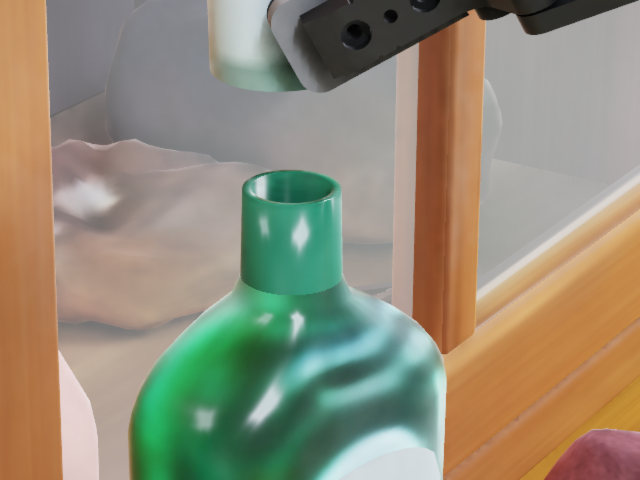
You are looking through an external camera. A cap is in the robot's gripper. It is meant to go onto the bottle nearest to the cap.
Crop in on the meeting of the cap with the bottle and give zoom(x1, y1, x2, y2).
zoom(160, 0, 420, 260)
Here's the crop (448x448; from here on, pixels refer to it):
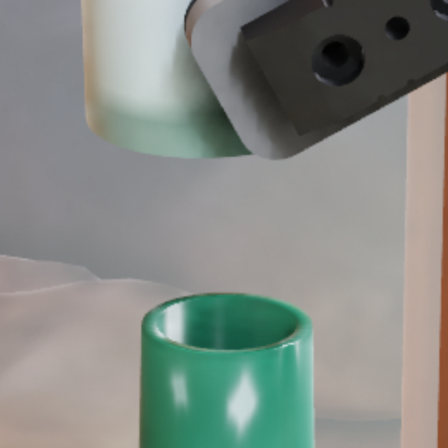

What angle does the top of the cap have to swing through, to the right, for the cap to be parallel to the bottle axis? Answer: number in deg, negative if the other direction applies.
1

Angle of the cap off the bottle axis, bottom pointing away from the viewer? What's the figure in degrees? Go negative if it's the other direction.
1

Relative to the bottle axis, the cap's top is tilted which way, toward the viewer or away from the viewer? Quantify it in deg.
Toward, 1°
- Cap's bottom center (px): [209, 114]
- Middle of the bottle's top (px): [227, 323]
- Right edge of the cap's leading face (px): [332, 111]
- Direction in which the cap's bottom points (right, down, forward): [0.02, 0.91, 0.41]
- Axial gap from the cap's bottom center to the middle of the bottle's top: 28 mm
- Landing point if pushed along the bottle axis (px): [208, 323]
